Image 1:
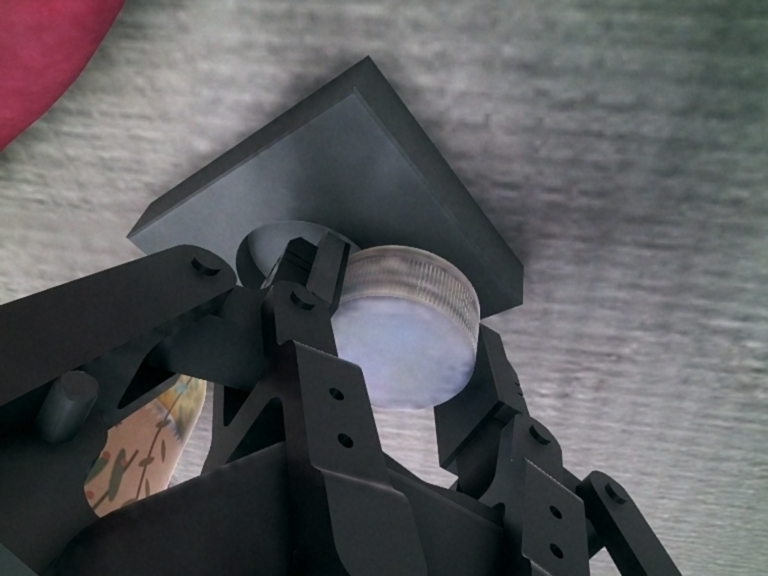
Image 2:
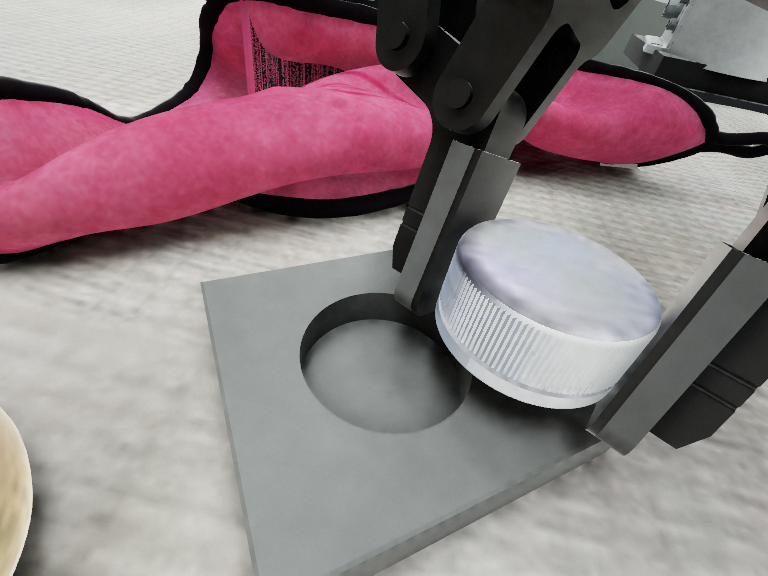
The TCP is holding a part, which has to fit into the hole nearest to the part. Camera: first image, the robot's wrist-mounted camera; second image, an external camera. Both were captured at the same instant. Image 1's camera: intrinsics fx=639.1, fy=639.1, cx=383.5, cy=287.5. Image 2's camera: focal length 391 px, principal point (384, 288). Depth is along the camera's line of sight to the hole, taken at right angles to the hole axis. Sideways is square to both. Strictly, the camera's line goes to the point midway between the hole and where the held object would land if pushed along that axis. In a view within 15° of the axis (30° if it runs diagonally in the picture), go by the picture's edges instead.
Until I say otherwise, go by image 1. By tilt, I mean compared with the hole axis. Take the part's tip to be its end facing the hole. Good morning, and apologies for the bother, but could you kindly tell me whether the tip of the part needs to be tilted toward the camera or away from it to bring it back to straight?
Toward
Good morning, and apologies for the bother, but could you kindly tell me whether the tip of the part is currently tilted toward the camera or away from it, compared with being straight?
Away
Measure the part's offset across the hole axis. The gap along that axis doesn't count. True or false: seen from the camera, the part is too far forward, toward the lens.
True
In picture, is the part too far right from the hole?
Yes
